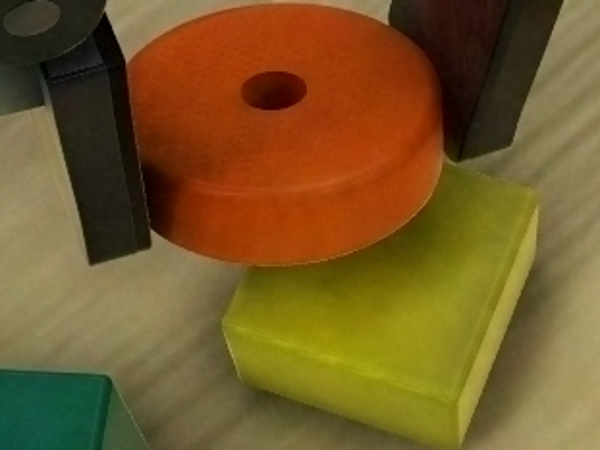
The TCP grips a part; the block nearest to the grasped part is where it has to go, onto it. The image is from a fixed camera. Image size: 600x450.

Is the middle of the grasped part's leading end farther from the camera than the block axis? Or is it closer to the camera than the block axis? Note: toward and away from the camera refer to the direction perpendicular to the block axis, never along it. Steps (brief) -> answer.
Leading end at [283, 164], block at [383, 255]
Gap along the axis ≈ 12.4 mm
Pushed straight on, it lands at [296, 221]
Its miss has a component of 47.7 px farther from the camera
Scale that way ≈ 7.04 px/mm
Offset = 47.7 / 7.04 = 6.8 mm
So: farther
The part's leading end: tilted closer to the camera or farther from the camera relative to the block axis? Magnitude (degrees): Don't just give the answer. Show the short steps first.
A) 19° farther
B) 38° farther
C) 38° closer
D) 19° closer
If it were straight, the part would be seen about 34° from end-on
It's seen about 53° from end-on
Its top leans 53 - 34 = 19° farther from the camera, so its leading end points closer to the camera
So: D
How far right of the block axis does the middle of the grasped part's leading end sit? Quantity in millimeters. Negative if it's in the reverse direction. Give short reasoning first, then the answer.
Leading end at [283, 164], block at [383, 255]
Gap along the axis ≈ 12.4 mm
Pushed straight on, it lands at [296, 221]
Its miss has a component of 79.8 px left
Scale that way ≈ 8.12 px/mm
Offset = 79.8 / 8.12 = 9.8 mm
So: -9.8
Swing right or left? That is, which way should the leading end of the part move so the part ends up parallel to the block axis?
right
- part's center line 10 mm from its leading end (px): [275, 91]
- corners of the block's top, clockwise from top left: [315, 118], [543, 188], [456, 405], [216, 326]
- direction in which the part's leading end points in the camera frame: [-0.01, 0.65, 0.76]
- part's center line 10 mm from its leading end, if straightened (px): [272, 113]
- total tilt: 19°
